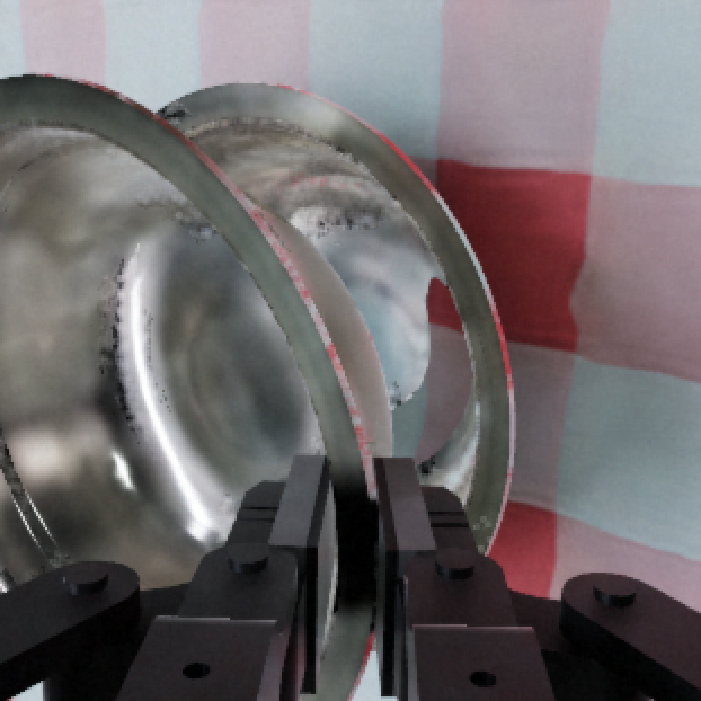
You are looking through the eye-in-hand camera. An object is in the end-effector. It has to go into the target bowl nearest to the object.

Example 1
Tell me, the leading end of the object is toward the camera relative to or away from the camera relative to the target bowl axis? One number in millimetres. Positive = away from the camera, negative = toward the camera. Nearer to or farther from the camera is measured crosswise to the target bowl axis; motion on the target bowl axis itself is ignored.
-5.9
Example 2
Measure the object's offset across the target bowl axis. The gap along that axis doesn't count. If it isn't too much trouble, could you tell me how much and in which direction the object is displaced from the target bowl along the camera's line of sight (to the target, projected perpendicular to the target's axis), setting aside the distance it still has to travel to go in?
5.9 mm toward the camera
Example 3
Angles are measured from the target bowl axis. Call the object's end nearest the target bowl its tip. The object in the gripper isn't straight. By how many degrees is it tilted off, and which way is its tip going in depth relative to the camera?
1.6°, tip toward the camera
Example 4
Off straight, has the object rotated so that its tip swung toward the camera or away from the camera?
Toward the camera
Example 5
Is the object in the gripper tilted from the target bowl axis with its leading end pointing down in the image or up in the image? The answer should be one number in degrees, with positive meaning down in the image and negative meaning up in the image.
-3.2
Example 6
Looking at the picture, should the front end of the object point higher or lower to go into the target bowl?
lower
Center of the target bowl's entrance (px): x=256, y=382
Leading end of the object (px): x=250, y=383
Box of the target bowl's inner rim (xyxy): [90, 112, 480, 626]
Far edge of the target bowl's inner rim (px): x=109, y=431
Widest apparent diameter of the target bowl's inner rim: 526 px
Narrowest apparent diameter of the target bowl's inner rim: 371 px
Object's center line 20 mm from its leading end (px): x=182, y=412
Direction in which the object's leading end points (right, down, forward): [0.59, -0.28, 0.75]
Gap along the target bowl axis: 7.6 mm
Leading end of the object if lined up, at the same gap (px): x=233, y=390
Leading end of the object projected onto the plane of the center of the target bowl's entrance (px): x=273, y=376
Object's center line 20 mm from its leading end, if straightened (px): x=182, y=406
